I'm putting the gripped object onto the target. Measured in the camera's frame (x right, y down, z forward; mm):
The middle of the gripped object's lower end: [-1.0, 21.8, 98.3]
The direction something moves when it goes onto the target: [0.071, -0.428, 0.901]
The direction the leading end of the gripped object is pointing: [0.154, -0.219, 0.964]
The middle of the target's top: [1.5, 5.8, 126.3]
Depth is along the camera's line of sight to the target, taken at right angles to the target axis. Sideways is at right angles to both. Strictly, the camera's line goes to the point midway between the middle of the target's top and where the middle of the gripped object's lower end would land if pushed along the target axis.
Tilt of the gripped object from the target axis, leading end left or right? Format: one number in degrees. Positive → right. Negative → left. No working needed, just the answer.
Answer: 6

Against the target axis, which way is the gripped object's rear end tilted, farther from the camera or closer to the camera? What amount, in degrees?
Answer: closer, 12°

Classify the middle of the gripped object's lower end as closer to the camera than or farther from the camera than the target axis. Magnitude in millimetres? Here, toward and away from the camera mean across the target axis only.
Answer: farther, 2 mm
